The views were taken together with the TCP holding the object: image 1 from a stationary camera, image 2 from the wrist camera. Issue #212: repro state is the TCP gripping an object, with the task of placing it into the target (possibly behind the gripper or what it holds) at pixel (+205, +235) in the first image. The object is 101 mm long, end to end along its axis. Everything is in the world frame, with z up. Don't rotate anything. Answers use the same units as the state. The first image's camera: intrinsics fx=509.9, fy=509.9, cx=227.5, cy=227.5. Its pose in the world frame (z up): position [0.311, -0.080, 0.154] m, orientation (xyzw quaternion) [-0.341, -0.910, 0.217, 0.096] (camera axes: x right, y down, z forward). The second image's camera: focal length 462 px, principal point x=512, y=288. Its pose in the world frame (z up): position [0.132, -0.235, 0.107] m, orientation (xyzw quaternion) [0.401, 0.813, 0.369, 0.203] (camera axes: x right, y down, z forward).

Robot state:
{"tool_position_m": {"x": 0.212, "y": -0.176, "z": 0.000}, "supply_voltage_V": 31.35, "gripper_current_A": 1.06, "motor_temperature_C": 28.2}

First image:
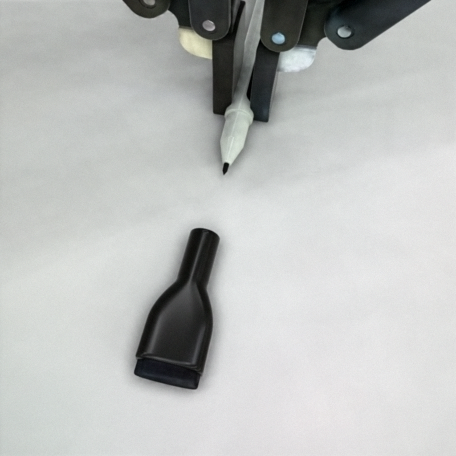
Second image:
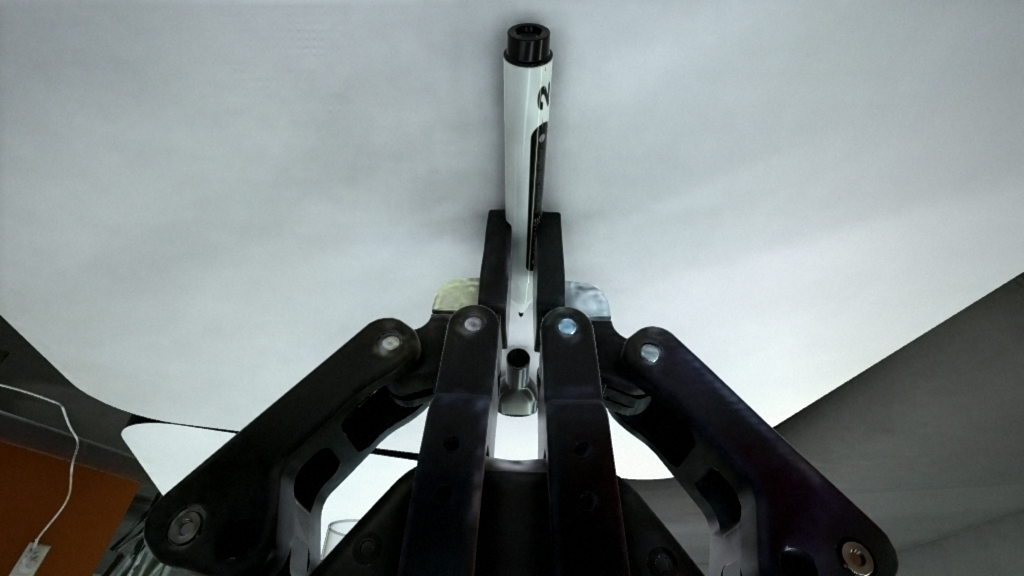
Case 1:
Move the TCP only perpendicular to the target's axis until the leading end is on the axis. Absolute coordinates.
{"x": 0.212, "y": -0.176, "z": 0.002}

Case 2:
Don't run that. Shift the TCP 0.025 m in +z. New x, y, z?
{"x": 0.212, "y": -0.176, "z": 0.025}
